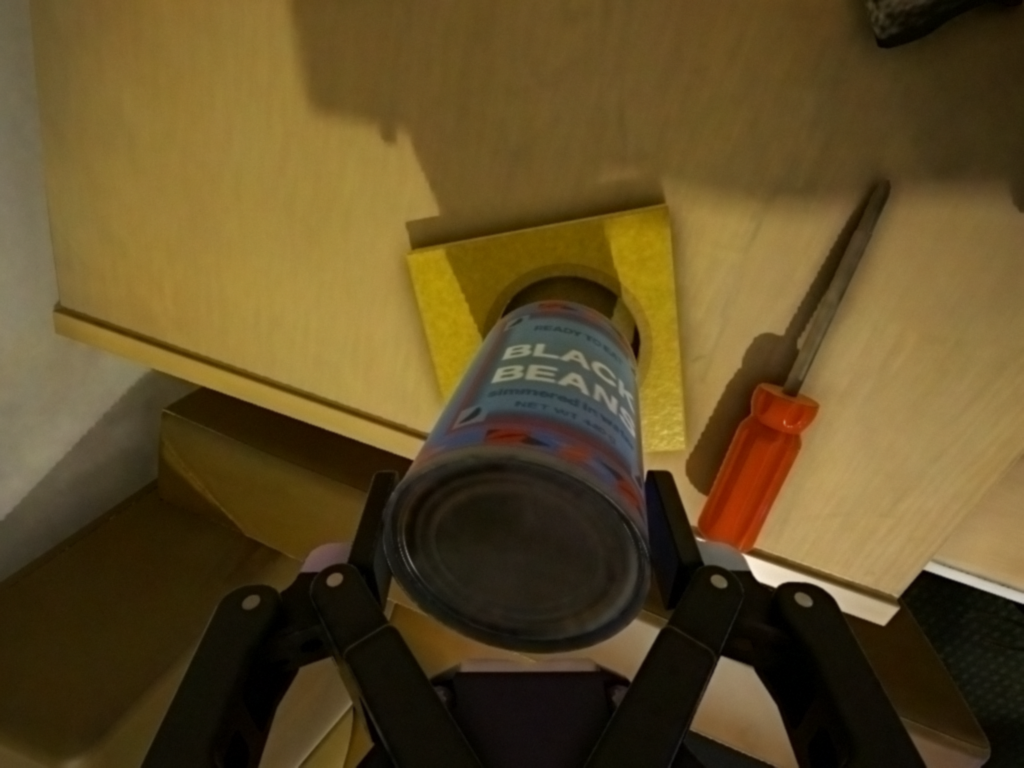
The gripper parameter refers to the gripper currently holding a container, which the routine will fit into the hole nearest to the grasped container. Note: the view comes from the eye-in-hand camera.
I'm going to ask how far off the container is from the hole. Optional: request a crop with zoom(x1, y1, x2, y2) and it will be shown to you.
zoom(410, 230, 820, 640)
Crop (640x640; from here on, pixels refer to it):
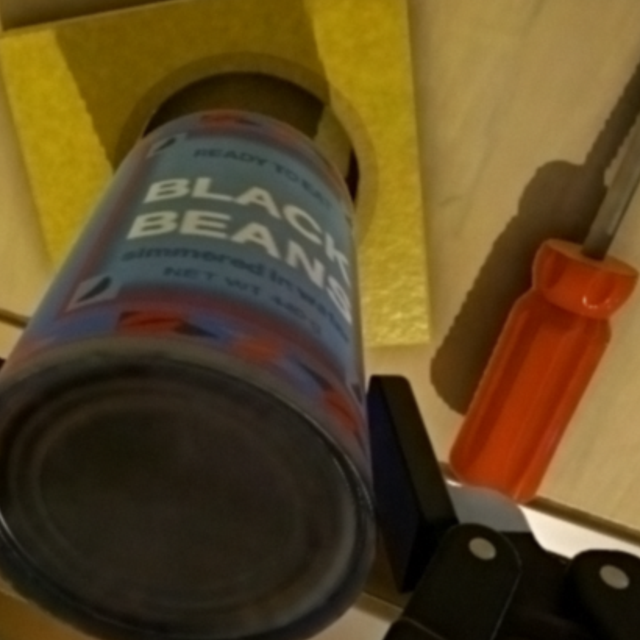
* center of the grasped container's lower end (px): (227, 227)
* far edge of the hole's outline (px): (210, 283)
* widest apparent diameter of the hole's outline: 230 px
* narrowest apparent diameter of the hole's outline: 216 px
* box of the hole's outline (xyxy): [130, 72, 359, 289]
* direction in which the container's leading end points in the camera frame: [0.19, -0.47, 0.86]
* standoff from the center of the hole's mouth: 26 mm
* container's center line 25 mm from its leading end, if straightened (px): (216, 261)
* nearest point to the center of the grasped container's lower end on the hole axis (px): (232, 214)
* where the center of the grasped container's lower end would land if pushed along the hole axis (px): (237, 198)

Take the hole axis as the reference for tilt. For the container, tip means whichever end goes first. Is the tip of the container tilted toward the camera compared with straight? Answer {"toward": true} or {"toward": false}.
{"toward": true}

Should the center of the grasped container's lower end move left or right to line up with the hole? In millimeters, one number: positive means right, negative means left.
0

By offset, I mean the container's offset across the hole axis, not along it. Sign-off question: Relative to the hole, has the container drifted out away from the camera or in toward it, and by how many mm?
Out away from the camera, 4 mm

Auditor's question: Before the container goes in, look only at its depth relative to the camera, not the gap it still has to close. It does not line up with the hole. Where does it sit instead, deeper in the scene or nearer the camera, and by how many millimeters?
Deeper in the scene, 4 mm

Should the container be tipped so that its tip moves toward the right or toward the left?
Its tip should move toward the right.

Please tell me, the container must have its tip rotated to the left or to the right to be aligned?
To the right.
